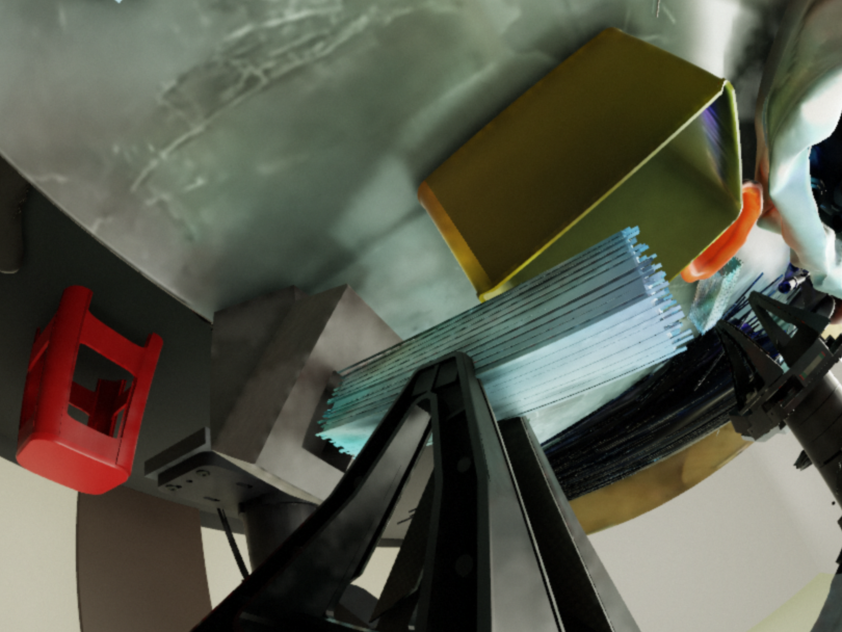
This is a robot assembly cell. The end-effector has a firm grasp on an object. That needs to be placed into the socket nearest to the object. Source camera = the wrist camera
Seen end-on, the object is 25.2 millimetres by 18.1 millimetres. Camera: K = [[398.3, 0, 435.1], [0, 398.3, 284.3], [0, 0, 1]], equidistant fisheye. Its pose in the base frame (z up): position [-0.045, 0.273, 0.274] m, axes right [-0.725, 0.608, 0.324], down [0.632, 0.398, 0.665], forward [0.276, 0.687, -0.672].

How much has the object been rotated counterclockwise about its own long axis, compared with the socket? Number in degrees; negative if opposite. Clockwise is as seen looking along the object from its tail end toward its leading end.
-5
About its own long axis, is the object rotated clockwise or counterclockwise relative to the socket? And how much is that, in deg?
5 degrees clockwise
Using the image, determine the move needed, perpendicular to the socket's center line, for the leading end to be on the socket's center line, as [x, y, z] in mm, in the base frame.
[0.9, 1.1, 1.6]
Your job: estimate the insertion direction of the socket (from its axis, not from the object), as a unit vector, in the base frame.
[0.86, 0.00, -0.50]
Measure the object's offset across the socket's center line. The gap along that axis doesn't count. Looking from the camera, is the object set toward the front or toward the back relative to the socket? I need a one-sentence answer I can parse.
It is set toward the front.
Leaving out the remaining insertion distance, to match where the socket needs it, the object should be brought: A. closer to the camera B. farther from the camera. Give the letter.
B
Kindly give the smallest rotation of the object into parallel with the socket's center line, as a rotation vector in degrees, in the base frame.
[-2, 14, -3]
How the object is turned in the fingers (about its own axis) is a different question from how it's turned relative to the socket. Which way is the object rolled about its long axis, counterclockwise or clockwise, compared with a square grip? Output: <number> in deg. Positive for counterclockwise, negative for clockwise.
-6
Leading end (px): (345, 416)
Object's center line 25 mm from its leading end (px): (400, 396)
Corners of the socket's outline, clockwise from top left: (333, 369), (374, 402), (345, 473), (298, 445)
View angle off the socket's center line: 39 degrees
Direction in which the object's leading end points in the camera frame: [-0.75, 0.44, 0.49]
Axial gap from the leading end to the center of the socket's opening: 4.1 mm
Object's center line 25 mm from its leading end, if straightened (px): (403, 417)
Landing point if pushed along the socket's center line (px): (337, 416)
